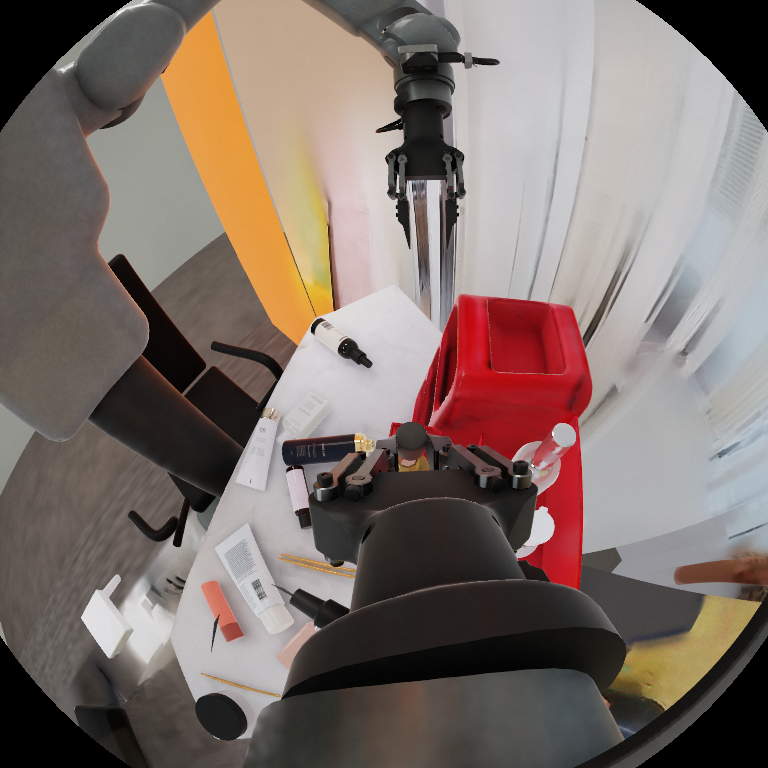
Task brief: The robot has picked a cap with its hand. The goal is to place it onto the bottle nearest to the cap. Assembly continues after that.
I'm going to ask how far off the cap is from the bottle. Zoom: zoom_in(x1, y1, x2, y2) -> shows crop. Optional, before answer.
zoom_in(370, 400, 470, 500)
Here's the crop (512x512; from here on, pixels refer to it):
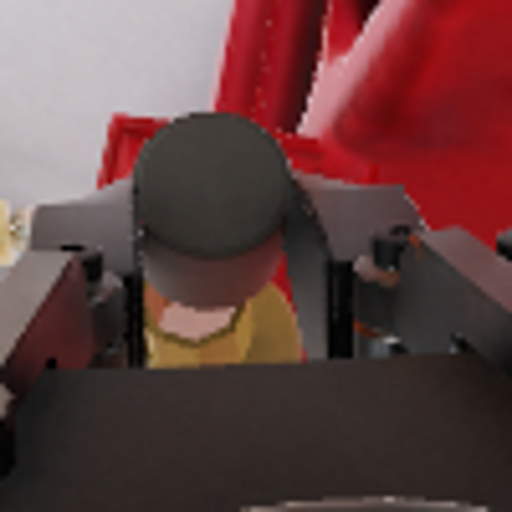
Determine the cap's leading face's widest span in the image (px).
151 px
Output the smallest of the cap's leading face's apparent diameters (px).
139 px
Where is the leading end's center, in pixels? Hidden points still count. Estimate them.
(208,242)
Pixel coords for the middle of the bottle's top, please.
(191,295)
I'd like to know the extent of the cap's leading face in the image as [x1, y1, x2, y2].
[133, 173, 283, 313]
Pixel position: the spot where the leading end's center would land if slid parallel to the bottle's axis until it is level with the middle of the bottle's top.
(211,268)
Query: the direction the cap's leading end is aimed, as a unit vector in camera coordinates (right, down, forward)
[0.05, 0.53, 0.84]
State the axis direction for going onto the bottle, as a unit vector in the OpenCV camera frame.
[0.12, 0.55, 0.83]
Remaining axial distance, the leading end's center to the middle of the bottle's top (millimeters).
10.6 mm
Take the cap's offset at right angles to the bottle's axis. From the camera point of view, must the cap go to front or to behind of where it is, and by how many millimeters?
To front, 3.9 mm
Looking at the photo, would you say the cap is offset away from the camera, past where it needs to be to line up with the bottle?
Yes
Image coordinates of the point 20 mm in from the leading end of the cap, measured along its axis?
(211,190)
